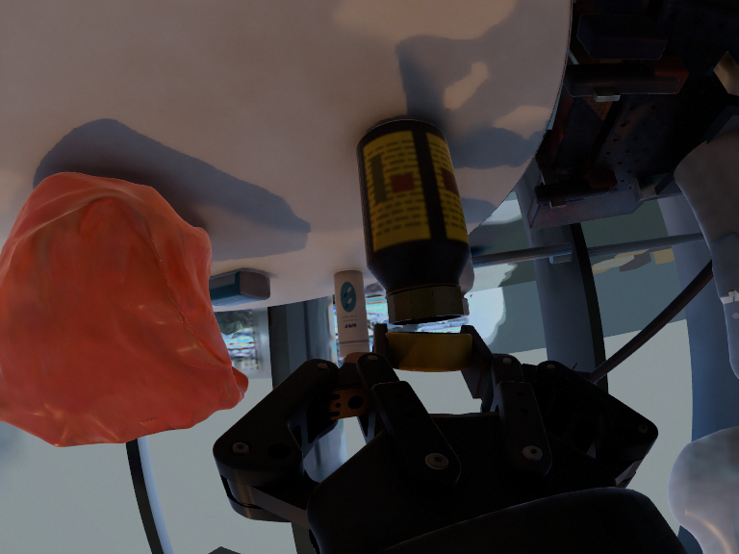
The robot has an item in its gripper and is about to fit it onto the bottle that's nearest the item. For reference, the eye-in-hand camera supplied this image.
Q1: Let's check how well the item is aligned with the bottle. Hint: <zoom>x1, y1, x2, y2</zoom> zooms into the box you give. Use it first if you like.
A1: <zoom>350, 280, 490, 420</zoom>
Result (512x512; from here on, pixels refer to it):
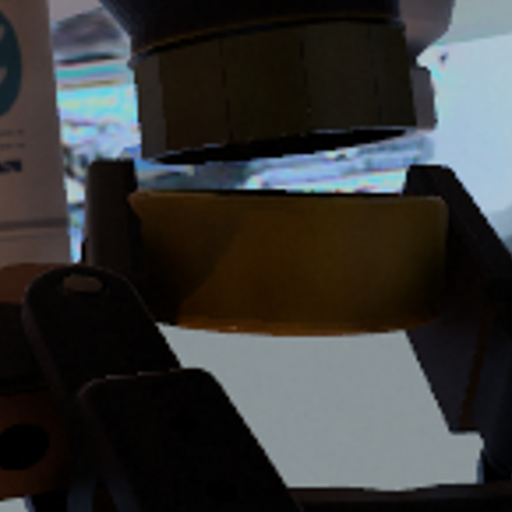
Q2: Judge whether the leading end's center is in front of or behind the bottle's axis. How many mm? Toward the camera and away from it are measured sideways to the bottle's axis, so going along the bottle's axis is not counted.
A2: Unclear from this view: somewhere between 17.0 mm in front and 7.0 mm behind. I'd look again from closer, or from another side.
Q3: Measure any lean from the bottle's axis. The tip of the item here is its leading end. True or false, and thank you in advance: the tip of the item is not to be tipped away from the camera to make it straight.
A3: False
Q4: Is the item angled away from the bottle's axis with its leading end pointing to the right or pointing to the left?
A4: right
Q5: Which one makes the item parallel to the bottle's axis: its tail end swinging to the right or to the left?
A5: right
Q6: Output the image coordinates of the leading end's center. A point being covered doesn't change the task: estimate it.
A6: (286, 191)
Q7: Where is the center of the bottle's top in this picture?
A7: (281, 149)
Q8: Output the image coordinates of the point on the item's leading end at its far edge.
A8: (287, 188)
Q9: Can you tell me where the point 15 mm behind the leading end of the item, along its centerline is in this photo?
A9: (280, 305)
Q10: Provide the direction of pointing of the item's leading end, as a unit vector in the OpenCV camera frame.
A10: [0.05, -0.99, 0.14]
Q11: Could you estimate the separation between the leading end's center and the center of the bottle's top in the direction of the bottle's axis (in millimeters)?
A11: 5.6 mm
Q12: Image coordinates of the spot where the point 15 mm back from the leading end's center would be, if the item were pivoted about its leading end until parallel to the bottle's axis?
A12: (298, 305)
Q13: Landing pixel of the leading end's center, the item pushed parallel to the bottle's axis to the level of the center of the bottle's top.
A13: (281, 149)
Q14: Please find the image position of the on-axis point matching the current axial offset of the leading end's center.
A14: (286, 191)
